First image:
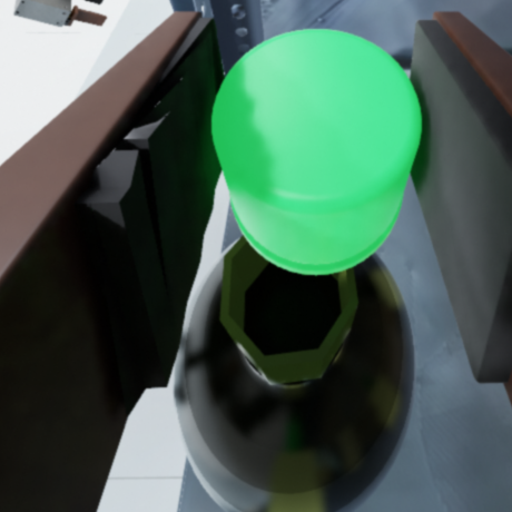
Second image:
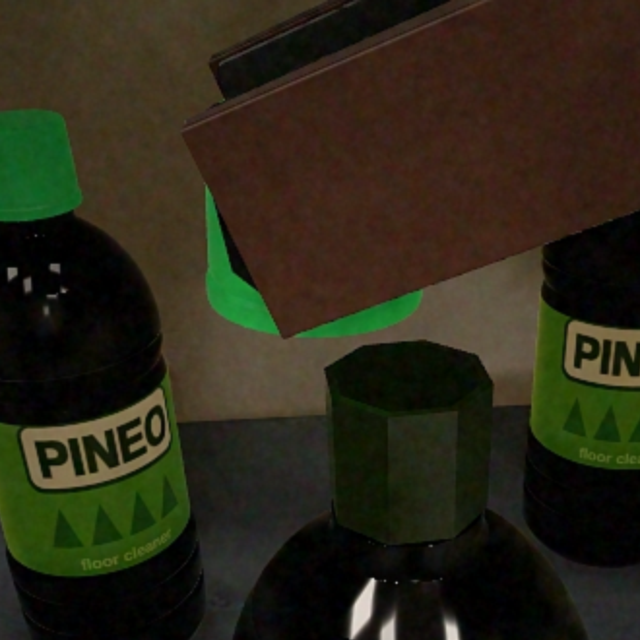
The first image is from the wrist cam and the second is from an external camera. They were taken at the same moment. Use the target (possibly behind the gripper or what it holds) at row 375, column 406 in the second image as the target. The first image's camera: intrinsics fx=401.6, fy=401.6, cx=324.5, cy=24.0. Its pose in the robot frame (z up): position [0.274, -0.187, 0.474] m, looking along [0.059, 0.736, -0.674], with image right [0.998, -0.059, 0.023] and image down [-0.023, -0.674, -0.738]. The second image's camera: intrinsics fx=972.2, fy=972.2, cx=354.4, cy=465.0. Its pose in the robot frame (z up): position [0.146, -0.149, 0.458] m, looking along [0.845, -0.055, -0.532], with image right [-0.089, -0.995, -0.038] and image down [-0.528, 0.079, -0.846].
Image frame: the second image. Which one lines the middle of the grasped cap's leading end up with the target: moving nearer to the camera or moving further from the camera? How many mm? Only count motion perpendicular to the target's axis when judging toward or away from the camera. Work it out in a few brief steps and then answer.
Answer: The second image: lower end at (314, 293), target at (406, 375)
The first image: lower end at (316, 178), target at (289, 277)
Let g be the gap along the axis, d the offset away from the second image's camera, and s the offset to the right in the second image
s ≈ -12.6 mm
In the second image it looks 11.8 mm out along the axis: 0.89 g + 0.45 d + 0.02 s = 11.8
In the first image it looks 7.0 mm across the axis (right is positive): 0.98 d - 0.22 s = 7.0
Solving: g = 11.4 mm, d = 4.3 mm
So: Nearer, 4.3 mm
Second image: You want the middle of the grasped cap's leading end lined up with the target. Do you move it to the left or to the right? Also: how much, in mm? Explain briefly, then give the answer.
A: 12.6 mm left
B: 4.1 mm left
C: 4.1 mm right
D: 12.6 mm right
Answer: Lower end at (314, 293), target at (406, 375)
Gap along the axis ≈ 11.4 mm
Pushed straight on, it lands at (319, 365)
Its miss has a component of 86.1 px to the left
Scale that way ≈ 6.84 px/mm
Offset = 86.1 / 6.84 = 12.6 mm
So: D
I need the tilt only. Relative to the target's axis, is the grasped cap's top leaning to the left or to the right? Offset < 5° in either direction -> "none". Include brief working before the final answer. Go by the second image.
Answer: Lower end at (314, 293)
10 mm back along its center line: (314, 224)
If it were straight, that would be at (310, 224)
The difference has a component of 4.3 px to the right
At about 7.32 px/mm, that's 4.3 / 7.32 = 0.6 mm
Its top leans asin(0.6 / 10) = 3° that way, so its lower end points to the left
So: none
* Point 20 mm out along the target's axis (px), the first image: (283, 233)
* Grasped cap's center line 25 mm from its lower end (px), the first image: (317, 100)
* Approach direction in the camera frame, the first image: [-0.02, 0.74, 0.67]
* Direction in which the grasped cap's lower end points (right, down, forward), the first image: [-0.02, 0.70, 0.72]
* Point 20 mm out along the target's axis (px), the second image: (404, 241)
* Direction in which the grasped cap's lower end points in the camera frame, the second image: [-0.02, 0.84, 0.54]
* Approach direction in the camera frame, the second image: [0.04, 0.85, 0.53]
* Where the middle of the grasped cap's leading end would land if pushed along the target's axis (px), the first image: (316, 206)
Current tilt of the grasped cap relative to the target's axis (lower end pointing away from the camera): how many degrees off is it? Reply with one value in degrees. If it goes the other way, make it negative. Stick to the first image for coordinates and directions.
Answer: 3
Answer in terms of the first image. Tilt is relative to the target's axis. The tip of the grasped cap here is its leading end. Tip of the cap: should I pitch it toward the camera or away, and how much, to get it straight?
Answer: Toward, 3°
